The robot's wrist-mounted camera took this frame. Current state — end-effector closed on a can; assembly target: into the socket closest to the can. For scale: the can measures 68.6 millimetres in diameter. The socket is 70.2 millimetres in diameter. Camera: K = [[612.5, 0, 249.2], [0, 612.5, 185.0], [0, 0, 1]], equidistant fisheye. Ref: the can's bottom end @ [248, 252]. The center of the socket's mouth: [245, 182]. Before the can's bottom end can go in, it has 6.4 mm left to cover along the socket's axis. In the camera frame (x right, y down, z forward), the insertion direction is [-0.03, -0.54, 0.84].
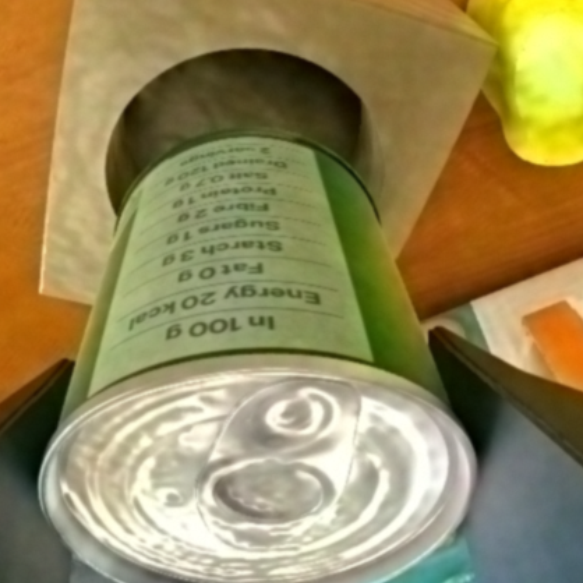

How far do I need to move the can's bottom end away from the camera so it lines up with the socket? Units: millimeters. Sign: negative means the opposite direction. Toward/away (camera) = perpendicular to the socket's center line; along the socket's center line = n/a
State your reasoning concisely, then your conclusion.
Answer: Leading end at [248, 252], socket at [245, 182]
Gap along the axis ≈ 6.4 mm
Pushed straight in, it lands at [247, 236]
Its miss has a component of 54.4 px farther from the camera
Scale that way ≈ 3.2 px/mm
Offset = 54.4 / 3.2 = 17.0 mm
=> -17.0
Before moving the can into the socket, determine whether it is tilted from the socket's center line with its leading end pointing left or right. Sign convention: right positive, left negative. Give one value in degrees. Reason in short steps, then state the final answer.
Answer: Leading end at [248, 252]
50 mm back along its center line: [254, 392]
If it were straight, that would be at [255, 411]
The difference has a component of 0.3 px left
At about 5.22 px/mm, that's 0.3 / 5.22 = 0.1 mm
Its tail end leans asin(0.1 / 50) = 0° that way
=> 0
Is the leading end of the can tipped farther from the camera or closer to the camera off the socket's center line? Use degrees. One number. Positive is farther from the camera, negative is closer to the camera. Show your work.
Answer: If it were straight, the can would be seen about 39° from end-on
It's seen about 32° from end-on
Its tail end leans 39 - 32 = 7° closer to the camera, so its leading end points farther from the camera
=> 7
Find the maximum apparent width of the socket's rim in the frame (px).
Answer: 280 px
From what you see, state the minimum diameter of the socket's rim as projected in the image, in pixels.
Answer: 238 px
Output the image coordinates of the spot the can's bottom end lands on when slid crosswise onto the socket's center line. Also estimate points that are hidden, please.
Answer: [246, 196]
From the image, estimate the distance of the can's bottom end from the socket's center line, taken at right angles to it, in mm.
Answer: 17.0 mm
